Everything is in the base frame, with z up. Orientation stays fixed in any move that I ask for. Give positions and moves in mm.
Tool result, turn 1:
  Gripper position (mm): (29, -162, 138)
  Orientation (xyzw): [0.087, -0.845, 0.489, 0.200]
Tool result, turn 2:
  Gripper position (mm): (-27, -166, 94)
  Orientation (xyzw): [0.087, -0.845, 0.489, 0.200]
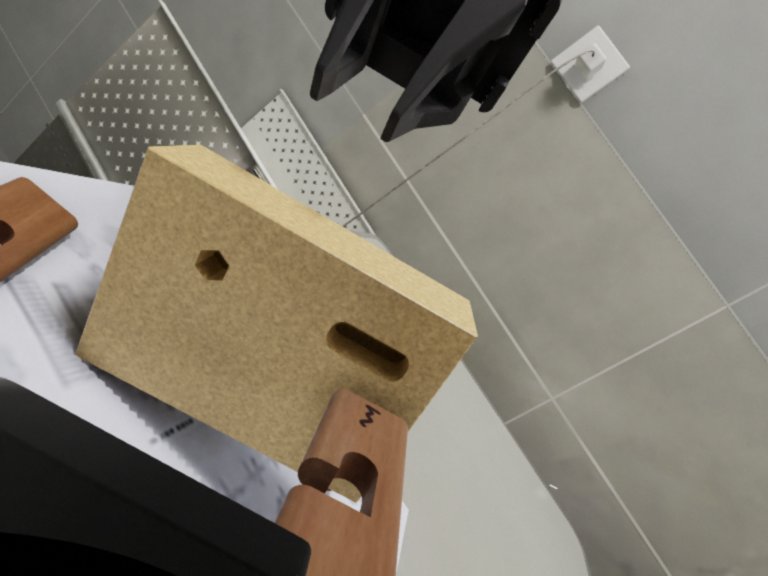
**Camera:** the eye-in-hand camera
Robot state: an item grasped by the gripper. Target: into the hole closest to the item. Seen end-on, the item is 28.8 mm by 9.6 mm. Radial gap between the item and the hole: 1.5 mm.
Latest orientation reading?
[0.087, -0.845, 0.489, 0.200]
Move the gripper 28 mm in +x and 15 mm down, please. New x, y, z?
(1, -166, 79)
